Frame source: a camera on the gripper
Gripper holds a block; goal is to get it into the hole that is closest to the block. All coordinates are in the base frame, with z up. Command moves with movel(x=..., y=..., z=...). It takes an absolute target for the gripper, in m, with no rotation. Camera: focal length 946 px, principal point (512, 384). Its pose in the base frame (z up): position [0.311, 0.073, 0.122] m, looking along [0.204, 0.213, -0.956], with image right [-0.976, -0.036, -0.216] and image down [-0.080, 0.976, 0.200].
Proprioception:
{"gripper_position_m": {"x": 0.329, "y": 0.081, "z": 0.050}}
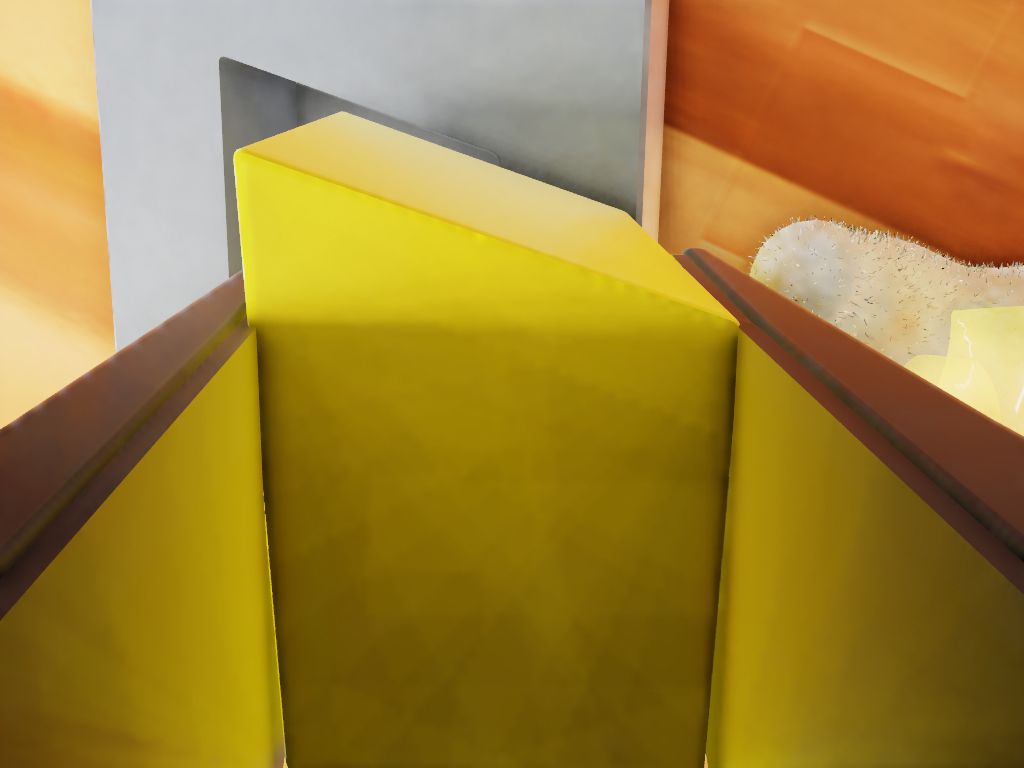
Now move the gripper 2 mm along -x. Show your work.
Now at {"x": 0.329, "y": 0.081, "z": 0.050}
Move by {"x": -0.002, "y": 0.000, "z": 0.000}
x: 0.329 - 0.002 = 0.327
y: 0.081 + 0.000 = 0.081
z: 0.050 + 0.000 = 0.050
So: movel(x=0.327, y=0.081, z=0.050)
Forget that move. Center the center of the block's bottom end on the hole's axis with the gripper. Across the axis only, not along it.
movel(x=0.345, y=0.077, z=0.050)
